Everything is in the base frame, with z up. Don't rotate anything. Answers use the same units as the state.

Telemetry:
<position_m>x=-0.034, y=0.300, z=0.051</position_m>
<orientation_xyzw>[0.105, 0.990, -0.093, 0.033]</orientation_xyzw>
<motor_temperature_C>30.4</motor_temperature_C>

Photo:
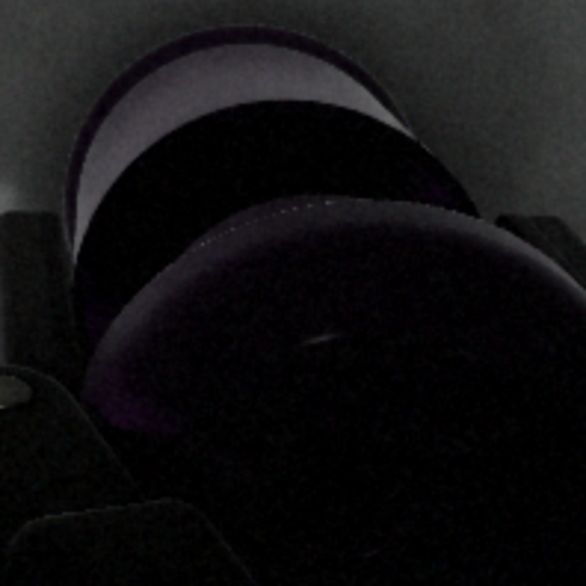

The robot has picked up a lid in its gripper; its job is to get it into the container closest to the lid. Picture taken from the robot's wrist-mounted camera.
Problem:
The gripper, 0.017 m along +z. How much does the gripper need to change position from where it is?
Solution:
x=0.000, y=0.000, z=0.017
